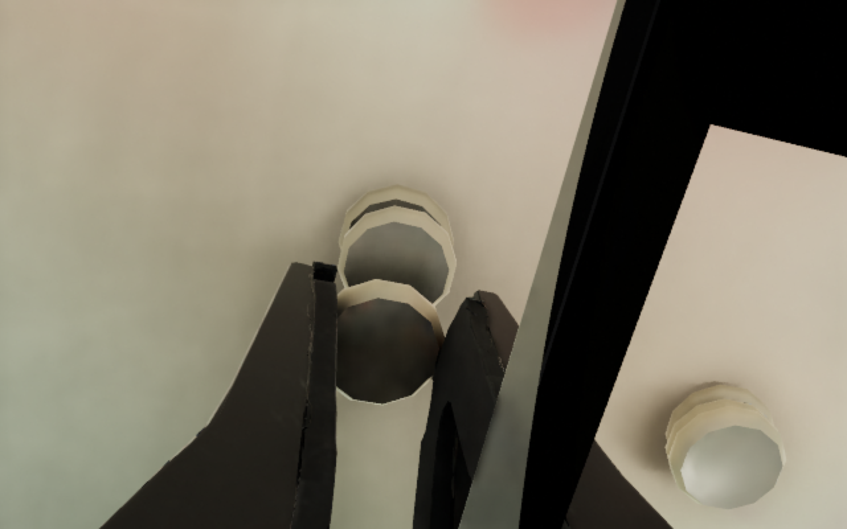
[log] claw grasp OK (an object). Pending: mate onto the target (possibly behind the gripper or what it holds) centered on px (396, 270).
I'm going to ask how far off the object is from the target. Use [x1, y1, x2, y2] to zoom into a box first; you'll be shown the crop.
[270, 160, 550, 440]
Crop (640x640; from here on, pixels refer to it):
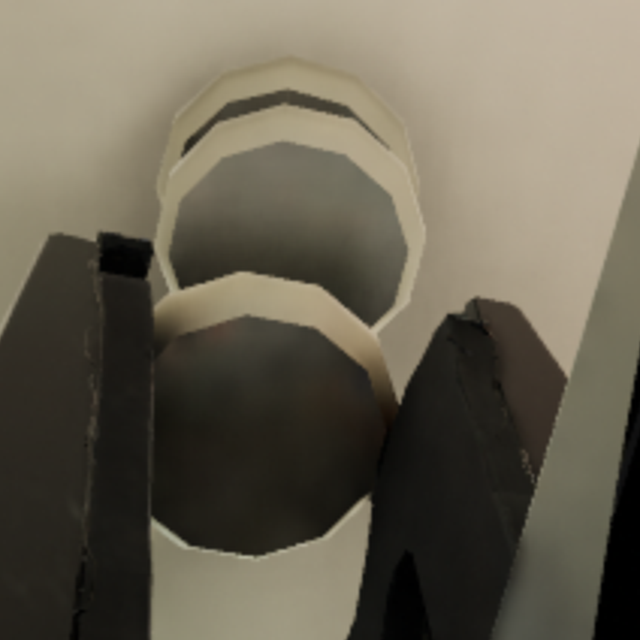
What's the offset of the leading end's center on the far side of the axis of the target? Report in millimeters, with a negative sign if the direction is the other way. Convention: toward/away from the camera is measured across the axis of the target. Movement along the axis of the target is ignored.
3.7
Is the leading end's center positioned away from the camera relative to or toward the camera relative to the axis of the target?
Away
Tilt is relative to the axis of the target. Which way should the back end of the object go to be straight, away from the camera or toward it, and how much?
Away from the camera, 2 degrees.
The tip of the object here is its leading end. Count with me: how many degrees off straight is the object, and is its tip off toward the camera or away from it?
2 degrees, away from the camera.
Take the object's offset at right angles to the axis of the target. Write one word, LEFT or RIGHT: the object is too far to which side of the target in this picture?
LEFT
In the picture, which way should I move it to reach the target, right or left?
right
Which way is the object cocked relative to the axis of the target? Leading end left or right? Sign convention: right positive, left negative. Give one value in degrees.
-6
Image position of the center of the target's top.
(288, 252)
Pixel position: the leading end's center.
(247, 402)
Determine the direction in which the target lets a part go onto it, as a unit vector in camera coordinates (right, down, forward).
[0.02, -0.39, 0.92]
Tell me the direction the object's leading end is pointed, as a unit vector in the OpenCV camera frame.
[-0.09, -0.36, 0.93]
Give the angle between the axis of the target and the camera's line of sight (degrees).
24 deg
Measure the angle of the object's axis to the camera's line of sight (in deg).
26 deg
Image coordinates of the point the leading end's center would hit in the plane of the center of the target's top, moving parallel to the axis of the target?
(259, 306)
